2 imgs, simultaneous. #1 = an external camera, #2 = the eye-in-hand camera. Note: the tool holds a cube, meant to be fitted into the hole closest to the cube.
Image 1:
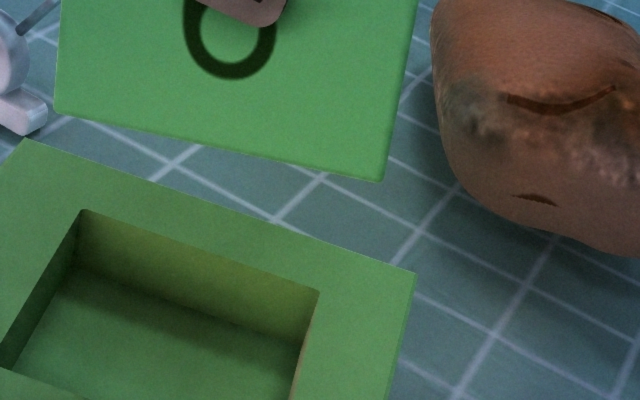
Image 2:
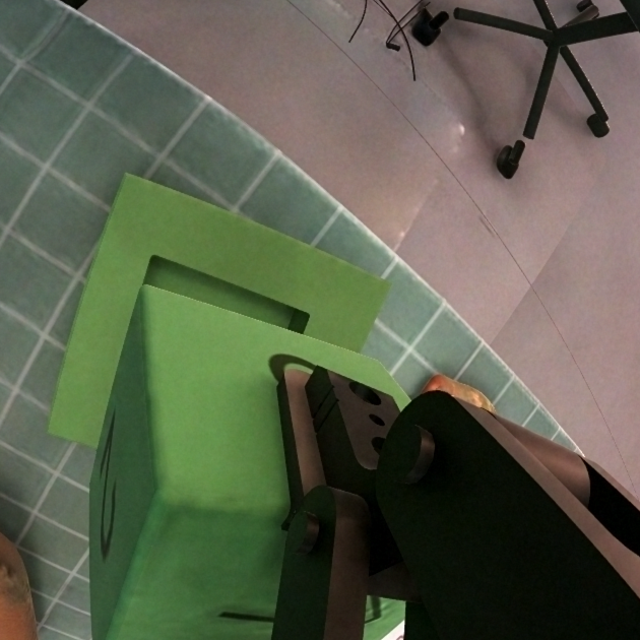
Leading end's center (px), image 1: (243, 101)
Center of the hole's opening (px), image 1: (170, 324)
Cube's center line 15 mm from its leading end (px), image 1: (252, 39)
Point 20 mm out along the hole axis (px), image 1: (184, 270)
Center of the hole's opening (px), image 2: (208, 359)
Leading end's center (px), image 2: (229, 423)
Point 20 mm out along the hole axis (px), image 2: (212, 375)
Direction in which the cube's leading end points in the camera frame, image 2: [-0.26, -0.53, 0.81]
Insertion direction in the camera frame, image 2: [-0.21, -0.34, 0.92]
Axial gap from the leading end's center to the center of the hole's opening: 81 mm
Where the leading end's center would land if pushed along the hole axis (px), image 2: (204, 339)
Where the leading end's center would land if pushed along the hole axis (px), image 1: (177, 349)
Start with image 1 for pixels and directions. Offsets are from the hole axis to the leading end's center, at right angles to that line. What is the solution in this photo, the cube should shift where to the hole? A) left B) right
A
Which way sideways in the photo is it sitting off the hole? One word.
right
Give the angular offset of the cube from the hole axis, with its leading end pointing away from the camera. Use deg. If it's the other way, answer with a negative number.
-11.3
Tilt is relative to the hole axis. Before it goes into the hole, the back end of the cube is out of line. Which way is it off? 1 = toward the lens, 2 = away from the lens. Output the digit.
2
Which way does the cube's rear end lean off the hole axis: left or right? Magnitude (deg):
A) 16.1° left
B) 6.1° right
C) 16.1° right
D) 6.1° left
D
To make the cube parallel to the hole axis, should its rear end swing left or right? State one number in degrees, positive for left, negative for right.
-6.1
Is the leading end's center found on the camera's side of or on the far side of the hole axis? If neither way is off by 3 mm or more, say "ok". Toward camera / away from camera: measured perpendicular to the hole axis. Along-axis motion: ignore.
Camera's side
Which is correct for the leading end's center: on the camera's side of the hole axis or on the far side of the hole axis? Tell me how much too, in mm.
Camera's side, 9 mm
